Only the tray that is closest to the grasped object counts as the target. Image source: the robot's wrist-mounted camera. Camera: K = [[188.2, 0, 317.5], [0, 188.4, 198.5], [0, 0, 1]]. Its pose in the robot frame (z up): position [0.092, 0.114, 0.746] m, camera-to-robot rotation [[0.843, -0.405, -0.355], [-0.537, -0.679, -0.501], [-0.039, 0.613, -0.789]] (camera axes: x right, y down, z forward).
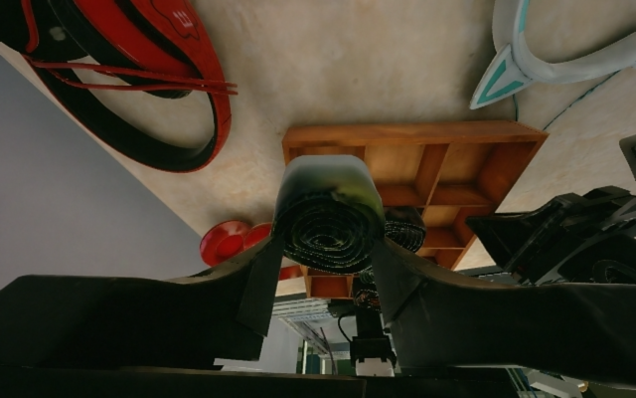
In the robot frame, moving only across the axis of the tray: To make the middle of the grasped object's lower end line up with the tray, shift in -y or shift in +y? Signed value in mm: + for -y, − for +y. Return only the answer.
10.4

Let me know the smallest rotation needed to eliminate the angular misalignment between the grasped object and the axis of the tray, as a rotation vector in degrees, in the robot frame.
[0, 0, 0]

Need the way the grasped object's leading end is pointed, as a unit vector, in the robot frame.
[0.00, 0.00, -1.00]

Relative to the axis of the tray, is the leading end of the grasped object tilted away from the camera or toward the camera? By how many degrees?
0°

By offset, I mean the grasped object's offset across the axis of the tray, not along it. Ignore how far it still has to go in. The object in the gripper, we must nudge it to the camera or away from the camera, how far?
Away from the camera, 11.3 mm.

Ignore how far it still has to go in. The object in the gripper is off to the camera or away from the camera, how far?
To the camera, 11.3 mm.

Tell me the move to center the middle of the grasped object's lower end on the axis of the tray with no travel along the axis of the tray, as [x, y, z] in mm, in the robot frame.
[-4.7, -10.4, 0.0]

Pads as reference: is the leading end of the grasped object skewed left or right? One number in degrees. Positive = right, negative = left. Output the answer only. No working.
1

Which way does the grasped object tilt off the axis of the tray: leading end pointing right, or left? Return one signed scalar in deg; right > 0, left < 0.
0

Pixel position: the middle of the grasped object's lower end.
(326, 192)

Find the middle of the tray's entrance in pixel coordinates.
(327, 179)

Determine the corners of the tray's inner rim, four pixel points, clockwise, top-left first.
(288, 147), (365, 145), (358, 206), (297, 206)

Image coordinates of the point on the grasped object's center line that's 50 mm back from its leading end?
(325, 230)

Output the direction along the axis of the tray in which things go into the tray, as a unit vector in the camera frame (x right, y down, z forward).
[0.04, -0.61, 0.79]

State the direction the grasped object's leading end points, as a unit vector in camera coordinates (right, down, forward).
[0.04, -0.61, 0.79]

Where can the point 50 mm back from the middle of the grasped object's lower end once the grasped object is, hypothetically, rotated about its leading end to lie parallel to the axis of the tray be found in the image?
(325, 230)

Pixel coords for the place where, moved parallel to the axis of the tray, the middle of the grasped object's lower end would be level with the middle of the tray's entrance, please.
(326, 171)
